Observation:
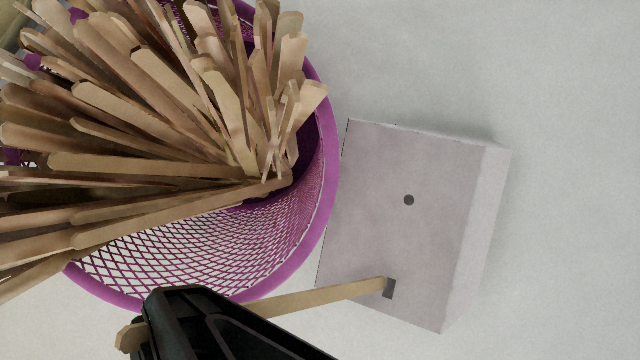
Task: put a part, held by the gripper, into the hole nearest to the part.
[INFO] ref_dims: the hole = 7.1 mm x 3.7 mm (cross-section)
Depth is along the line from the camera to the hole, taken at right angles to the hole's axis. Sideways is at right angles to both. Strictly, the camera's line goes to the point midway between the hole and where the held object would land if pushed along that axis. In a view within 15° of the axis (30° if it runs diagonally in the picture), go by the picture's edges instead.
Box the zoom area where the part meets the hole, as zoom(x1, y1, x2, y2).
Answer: zoom(320, 240, 420, 340)
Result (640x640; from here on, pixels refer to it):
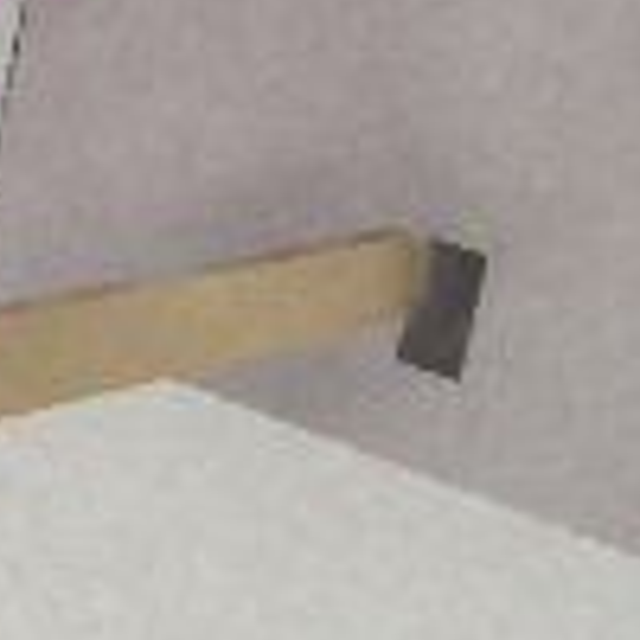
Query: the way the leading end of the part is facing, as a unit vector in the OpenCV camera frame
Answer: [0.51, 0.06, 0.86]
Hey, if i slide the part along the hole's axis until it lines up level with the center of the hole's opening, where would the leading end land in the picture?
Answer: (423, 262)
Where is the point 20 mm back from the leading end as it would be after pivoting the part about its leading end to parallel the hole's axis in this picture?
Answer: (248, 352)
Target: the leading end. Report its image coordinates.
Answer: (406, 271)
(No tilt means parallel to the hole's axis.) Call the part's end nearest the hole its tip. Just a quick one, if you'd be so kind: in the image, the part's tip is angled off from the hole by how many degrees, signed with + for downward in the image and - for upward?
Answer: +6°
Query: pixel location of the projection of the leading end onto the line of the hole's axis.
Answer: (424, 317)
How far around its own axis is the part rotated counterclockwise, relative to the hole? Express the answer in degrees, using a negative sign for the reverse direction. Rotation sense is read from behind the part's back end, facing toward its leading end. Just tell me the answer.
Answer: 2
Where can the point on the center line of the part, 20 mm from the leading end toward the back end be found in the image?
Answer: (233, 310)
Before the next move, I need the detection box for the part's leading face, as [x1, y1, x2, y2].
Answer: [385, 224, 426, 318]
